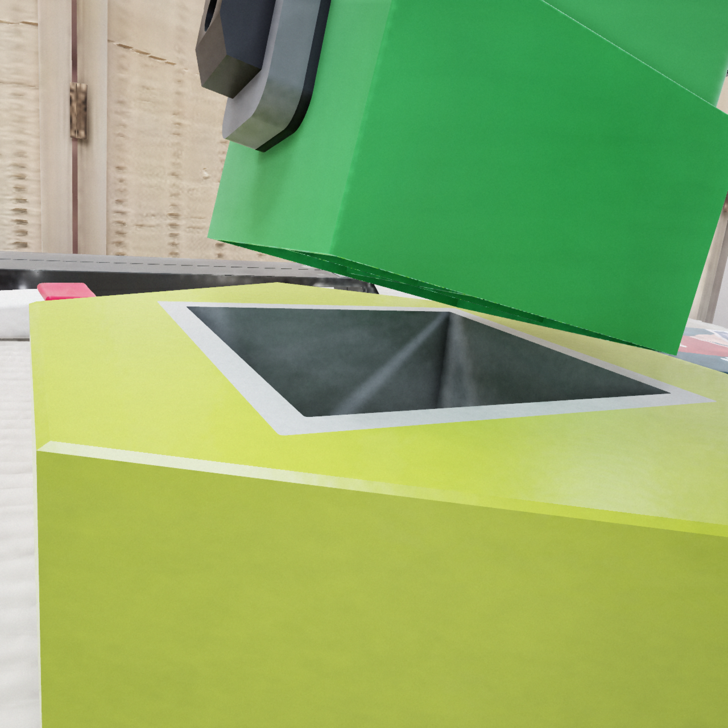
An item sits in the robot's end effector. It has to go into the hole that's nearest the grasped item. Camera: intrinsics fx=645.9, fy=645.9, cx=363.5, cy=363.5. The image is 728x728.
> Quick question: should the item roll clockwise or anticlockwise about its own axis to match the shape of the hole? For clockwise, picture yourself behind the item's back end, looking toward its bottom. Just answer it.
Anticlockwise
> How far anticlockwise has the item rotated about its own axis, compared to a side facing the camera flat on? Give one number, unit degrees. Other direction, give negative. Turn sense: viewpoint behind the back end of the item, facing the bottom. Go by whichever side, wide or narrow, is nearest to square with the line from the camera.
31
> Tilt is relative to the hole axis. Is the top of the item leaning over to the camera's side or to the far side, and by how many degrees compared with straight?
To the far side, 10 degrees.
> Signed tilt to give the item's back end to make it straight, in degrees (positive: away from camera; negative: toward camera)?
-10°
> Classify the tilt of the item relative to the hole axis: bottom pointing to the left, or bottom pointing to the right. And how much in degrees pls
Left, 8°
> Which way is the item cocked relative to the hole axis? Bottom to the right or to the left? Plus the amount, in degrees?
Left, 8°
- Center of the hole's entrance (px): (403, 345)
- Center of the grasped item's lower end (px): (416, 290)
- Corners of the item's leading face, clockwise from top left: (206, 237), (329, 253), (678, 356), (457, 307)
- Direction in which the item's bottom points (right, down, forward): [-0.25, 0.96, 0.09]
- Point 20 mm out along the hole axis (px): (417, 235)
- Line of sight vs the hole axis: 77°
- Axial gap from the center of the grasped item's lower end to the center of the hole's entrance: 10 mm
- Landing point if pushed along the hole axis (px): (409, 346)
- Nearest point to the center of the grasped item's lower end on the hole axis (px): (410, 289)
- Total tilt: 12°
